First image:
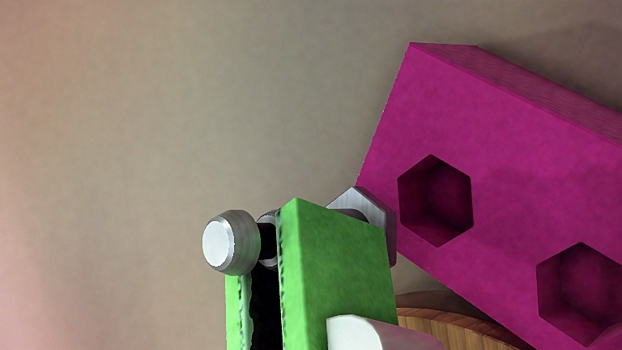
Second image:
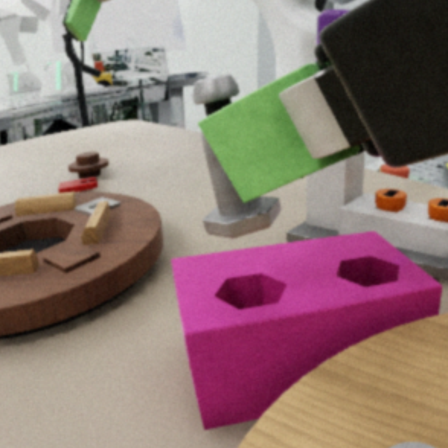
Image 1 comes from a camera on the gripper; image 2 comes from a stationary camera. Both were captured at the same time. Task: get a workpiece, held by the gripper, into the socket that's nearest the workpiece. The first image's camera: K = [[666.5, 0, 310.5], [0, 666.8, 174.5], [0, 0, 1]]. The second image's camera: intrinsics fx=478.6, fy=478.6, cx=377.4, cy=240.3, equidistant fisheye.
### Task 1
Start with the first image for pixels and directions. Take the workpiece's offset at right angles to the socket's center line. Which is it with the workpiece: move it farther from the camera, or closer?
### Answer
Move it closer to the camera, 5 mm.

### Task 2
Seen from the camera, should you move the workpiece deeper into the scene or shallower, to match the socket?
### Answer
Shallower

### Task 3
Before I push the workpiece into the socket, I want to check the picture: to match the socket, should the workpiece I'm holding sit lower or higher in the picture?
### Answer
higher

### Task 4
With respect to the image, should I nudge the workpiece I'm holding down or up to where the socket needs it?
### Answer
up

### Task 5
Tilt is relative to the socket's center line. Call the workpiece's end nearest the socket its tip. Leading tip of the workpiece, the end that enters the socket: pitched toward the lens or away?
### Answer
Toward the lens

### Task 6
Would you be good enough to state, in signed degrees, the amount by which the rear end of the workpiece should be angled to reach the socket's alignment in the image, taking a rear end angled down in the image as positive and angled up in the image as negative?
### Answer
+10°
